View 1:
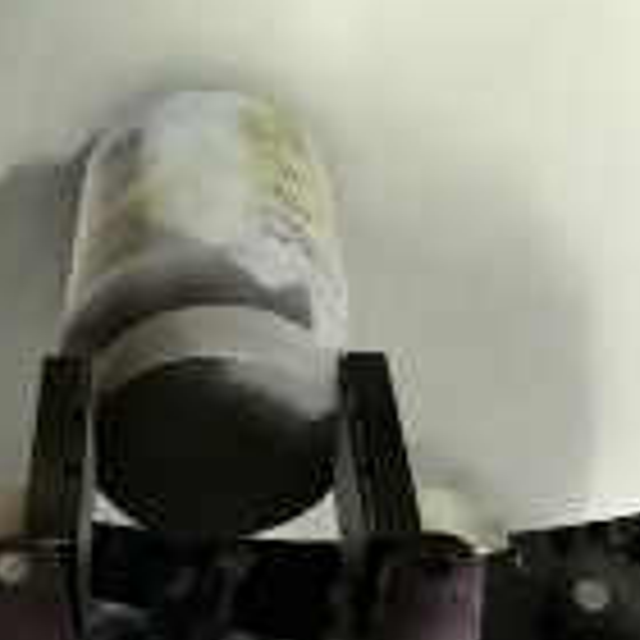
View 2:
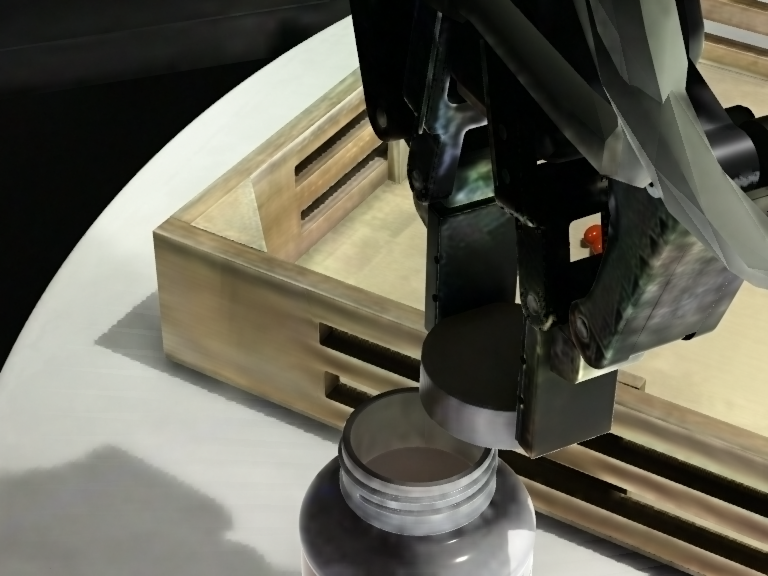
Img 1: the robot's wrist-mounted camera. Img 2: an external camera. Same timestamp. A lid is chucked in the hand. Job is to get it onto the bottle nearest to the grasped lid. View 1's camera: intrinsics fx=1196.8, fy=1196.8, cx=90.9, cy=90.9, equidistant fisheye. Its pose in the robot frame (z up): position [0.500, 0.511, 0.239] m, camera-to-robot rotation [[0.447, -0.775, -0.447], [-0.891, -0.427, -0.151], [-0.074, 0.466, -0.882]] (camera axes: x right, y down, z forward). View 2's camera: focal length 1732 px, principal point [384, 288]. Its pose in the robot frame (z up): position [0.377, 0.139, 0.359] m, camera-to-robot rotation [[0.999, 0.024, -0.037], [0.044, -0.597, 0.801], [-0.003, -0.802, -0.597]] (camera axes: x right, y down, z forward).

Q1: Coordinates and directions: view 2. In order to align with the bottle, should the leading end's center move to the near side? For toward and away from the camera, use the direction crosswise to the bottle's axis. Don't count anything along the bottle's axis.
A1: yes
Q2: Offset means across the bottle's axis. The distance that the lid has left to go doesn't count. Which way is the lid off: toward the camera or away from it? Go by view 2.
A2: Away from the camera, 10.2 mm.
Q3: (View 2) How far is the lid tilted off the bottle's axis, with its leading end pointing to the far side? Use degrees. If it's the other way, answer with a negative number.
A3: +0.5
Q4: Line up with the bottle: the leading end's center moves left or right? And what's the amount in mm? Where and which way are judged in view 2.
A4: 19.7 mm left
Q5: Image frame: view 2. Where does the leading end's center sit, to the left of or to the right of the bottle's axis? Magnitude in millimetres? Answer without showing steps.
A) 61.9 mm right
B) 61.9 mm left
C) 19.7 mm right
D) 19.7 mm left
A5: C
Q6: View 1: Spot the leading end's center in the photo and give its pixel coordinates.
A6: [215, 404]
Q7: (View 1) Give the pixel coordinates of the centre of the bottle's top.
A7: [206, 477]
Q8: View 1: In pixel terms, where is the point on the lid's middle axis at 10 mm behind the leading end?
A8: [216, 449]
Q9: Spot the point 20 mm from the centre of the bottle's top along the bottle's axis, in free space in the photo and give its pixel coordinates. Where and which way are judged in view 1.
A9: [206, 567]
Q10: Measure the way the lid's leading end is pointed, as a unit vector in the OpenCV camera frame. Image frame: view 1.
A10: [0.06, -0.47, 0.88]
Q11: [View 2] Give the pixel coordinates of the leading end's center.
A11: [505, 391]
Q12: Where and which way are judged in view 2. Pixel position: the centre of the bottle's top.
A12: [418, 435]
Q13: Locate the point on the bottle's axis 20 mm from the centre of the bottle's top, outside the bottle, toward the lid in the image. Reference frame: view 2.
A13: [419, 367]
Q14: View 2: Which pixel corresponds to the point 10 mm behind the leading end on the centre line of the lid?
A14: [507, 358]
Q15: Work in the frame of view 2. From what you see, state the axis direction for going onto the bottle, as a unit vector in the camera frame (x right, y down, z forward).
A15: [0.00, 0.80, 0.60]
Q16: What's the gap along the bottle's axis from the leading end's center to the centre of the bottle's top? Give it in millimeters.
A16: 5.3 mm
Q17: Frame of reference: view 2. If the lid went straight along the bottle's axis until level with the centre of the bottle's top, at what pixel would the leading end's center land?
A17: [504, 409]
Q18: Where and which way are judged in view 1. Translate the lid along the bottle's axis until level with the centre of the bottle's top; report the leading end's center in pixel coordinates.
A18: [215, 381]
